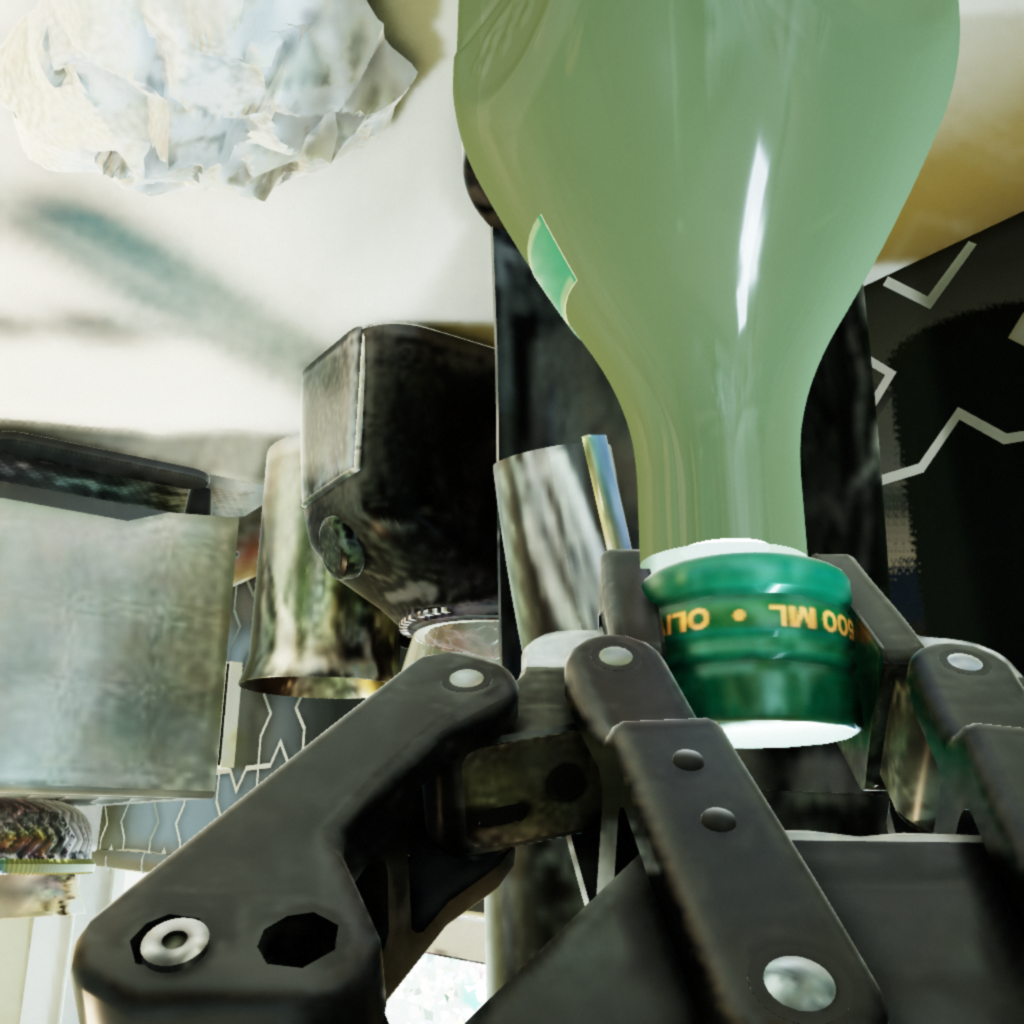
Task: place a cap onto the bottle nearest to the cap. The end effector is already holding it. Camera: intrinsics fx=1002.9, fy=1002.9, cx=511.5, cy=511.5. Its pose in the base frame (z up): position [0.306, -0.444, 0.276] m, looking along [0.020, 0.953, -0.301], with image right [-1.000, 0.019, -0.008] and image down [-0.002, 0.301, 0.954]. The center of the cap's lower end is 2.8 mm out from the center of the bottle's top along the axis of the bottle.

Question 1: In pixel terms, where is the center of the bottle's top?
(722, 564)
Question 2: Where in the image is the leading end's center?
(742, 581)
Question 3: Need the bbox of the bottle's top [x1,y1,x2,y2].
[639, 542, 807, 583]
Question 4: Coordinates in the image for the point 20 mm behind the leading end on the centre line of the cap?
(750, 713)
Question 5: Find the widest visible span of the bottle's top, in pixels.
168 px
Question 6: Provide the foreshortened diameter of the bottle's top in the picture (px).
41 px
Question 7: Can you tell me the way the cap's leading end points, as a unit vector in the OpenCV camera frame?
[0.02, -0.94, 0.35]
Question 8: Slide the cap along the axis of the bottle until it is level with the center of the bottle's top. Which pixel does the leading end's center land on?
(740, 563)
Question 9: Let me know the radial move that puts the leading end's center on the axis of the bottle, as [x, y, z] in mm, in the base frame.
[2.7, 0.5, 0.0]
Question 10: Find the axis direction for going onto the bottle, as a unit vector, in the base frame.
[0.00, 0.00, -1.00]
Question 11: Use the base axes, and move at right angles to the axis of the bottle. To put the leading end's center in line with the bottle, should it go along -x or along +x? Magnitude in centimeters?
+x, 0.27 cm
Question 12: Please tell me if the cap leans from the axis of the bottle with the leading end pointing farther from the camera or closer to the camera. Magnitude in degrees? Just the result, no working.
farther, 3.0 degrees
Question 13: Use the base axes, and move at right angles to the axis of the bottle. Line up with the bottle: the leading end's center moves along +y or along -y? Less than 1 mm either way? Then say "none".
none
